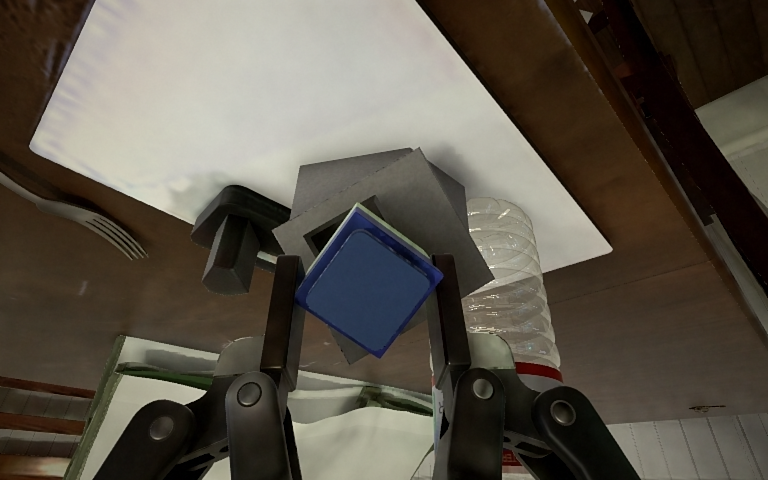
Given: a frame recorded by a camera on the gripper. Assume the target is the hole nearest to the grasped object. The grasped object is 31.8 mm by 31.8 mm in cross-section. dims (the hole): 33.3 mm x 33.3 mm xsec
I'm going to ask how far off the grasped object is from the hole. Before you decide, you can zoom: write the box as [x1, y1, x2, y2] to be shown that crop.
[240, 150, 470, 380]
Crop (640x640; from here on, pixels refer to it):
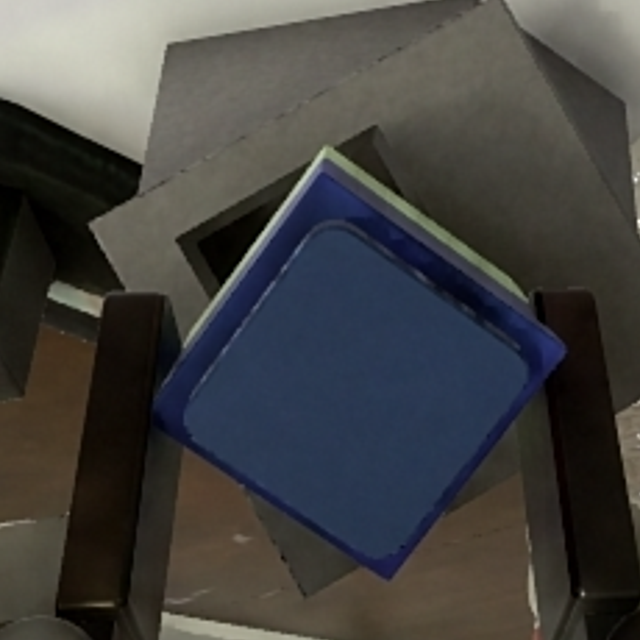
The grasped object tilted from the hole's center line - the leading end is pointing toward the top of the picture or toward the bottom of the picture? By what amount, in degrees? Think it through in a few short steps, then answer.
Leading end at (352, 305)
30 mm back along its center line: (355, 362)
If it were straight, that would be at (355, 312)
The difference has a component of 50.2 px toward the bottom of the picture
At about 9.02 px/mm, that's 50.2 / 9.02 = 5.6 mm
Its rear end leans asin(5.6 / 30) = 11° that way, so its leading end points toward the top of the picture
=> 11° up
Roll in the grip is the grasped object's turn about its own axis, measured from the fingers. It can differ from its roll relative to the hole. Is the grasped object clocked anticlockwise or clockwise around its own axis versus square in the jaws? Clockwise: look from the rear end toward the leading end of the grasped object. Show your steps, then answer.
Across its leading end, its midline runs from (257, 238) to (444, 370)
Square in the fingers, that would run from (236, 305) to (467, 304)
So it's rolled about 36° clockwise
=> Clockwise
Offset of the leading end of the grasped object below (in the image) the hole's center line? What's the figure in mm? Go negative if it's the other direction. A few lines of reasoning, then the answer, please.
Leading end at (352, 305), hole at (334, 281)
Gap along the axis ≈ 6.1 mm
Pushed straight in, it lands at (352, 303)
Its miss has a component of 22.8 px toward the bottom of the picture
Scale that way ≈ 6.97 px/mm
Offset = 22.8 / 6.97 = 3.3 mm
=> 3.3
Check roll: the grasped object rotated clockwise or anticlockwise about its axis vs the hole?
Anticlockwise
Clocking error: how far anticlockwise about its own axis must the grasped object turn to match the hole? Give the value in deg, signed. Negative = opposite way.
-24
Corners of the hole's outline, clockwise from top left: (174, 238), (376, 123), (492, 323), (291, 440)
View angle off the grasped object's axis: 12°
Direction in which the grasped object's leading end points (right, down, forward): [-0.05, -0.17, 0.98]
